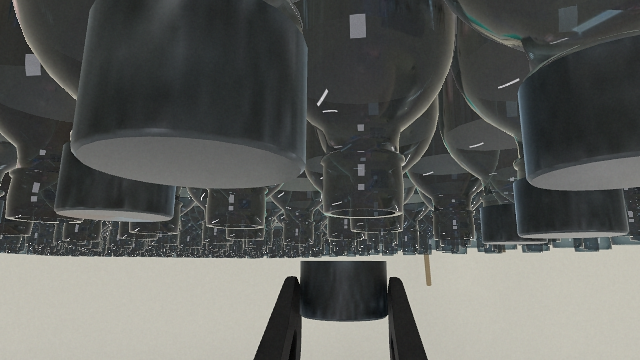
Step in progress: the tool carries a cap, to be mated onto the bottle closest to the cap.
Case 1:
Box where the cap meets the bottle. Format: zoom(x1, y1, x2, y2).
zoom(250, 160, 450, 360)
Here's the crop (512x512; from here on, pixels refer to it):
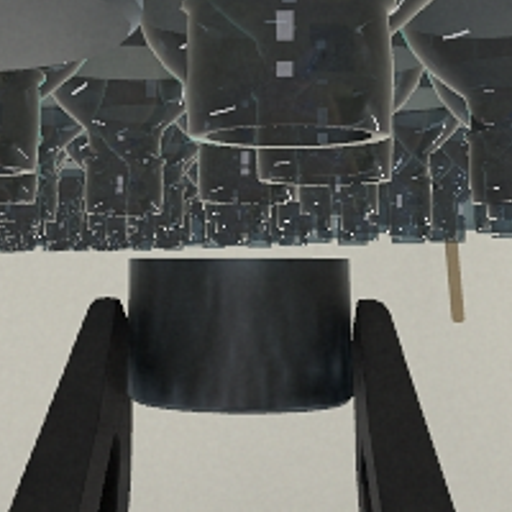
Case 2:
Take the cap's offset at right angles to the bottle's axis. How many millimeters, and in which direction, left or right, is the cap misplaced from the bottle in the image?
6.4 mm, left
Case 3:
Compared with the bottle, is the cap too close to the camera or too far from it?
Too far
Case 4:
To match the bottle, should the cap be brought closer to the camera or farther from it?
Closer
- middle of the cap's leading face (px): [238, 258]
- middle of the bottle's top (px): [288, 137]
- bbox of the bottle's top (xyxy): [187, 123, 392, 148]
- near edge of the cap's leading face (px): [235, 257]
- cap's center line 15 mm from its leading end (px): [239, 381]
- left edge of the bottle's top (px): [187, 137]
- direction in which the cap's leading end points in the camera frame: [0.00, -0.98, 0.21]
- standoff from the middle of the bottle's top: 14.4 mm
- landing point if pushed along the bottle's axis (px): [238, 146]
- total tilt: 0.4 deg
